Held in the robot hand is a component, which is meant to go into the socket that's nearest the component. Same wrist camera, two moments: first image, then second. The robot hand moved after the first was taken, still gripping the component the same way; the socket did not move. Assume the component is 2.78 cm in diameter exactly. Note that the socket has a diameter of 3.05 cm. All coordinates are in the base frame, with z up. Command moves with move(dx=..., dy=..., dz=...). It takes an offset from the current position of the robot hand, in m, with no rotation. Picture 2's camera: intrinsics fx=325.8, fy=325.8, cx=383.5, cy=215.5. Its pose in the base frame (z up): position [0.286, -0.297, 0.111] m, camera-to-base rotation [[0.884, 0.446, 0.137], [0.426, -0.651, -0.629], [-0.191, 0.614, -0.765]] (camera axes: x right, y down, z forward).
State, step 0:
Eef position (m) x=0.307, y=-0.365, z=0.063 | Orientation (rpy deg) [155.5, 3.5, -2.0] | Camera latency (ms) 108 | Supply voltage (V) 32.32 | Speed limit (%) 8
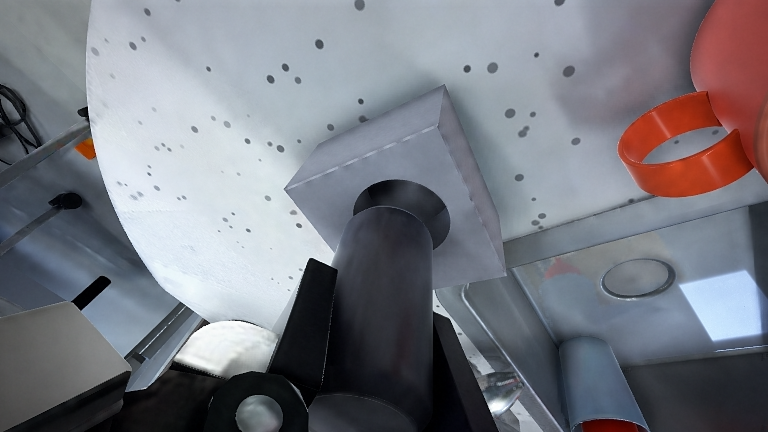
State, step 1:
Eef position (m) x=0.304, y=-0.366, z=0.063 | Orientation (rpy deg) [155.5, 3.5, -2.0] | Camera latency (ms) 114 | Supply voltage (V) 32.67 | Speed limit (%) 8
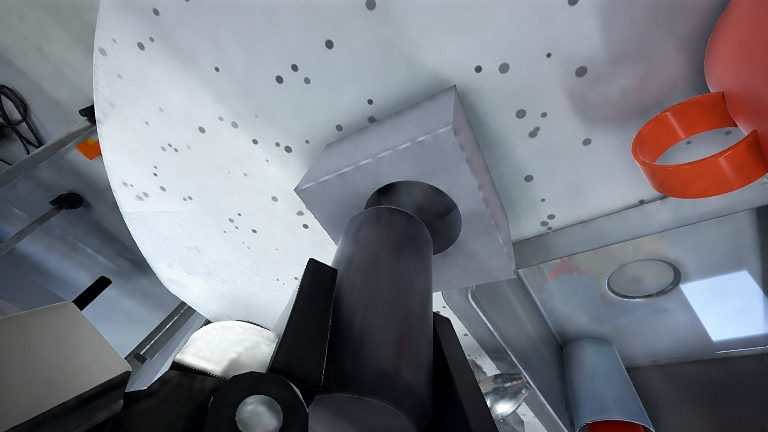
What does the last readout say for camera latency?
114 ms
